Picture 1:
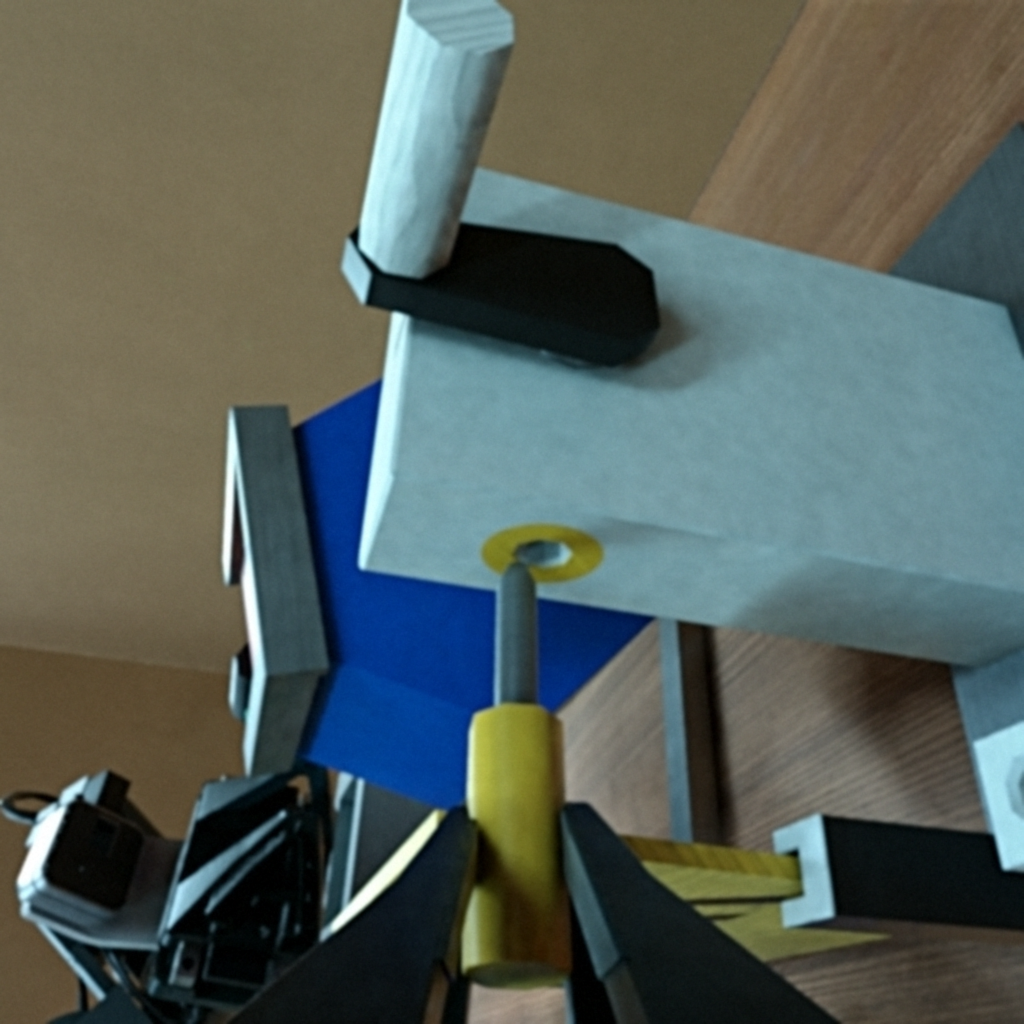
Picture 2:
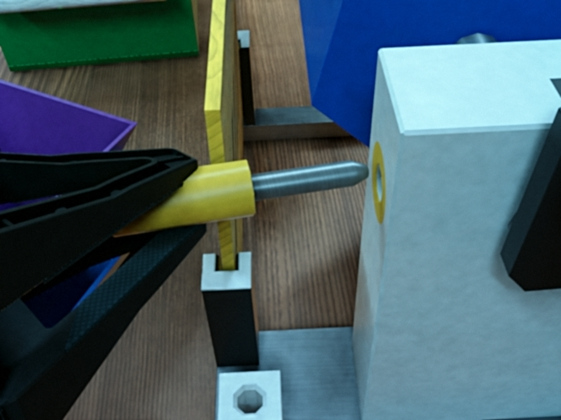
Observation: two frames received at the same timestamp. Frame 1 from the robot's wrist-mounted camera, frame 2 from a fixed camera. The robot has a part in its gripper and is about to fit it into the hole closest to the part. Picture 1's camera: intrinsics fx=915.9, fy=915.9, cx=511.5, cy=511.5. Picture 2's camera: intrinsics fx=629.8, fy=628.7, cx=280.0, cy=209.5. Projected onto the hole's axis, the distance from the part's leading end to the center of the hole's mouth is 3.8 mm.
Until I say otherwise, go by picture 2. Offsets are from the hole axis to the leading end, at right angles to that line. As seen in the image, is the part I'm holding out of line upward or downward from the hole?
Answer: upward

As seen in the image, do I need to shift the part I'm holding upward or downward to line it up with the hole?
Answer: downward
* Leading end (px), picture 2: (367, 171)

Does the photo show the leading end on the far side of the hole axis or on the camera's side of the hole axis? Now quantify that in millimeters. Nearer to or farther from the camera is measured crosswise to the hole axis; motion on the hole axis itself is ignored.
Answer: Camera's side, 3.9 mm

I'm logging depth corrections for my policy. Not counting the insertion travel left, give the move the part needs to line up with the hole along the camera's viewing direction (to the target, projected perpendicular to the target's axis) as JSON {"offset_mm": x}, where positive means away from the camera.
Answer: {"offset_mm": 3.9}
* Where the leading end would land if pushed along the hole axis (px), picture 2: (380, 170)

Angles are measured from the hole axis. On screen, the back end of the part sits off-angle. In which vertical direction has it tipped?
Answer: Down

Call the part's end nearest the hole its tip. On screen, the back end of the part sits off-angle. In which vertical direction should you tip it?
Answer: Up
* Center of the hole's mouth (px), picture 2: (378, 182)
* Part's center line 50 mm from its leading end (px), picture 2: (204, 194)
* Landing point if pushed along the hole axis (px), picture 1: (517, 550)

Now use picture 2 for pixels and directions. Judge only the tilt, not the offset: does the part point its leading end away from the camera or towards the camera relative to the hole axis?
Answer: Away

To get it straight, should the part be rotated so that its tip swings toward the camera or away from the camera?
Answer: Toward the camera
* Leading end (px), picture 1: (517, 566)
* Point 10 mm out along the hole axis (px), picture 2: (346, 184)
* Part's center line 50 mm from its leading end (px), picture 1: (516, 798)
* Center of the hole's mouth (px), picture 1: (542, 555)
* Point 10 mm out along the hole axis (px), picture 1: (541, 597)
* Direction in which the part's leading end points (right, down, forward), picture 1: [0.01, -0.75, 0.66]

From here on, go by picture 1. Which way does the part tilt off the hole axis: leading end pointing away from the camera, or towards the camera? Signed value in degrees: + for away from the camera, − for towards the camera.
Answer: 9

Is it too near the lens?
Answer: Yes
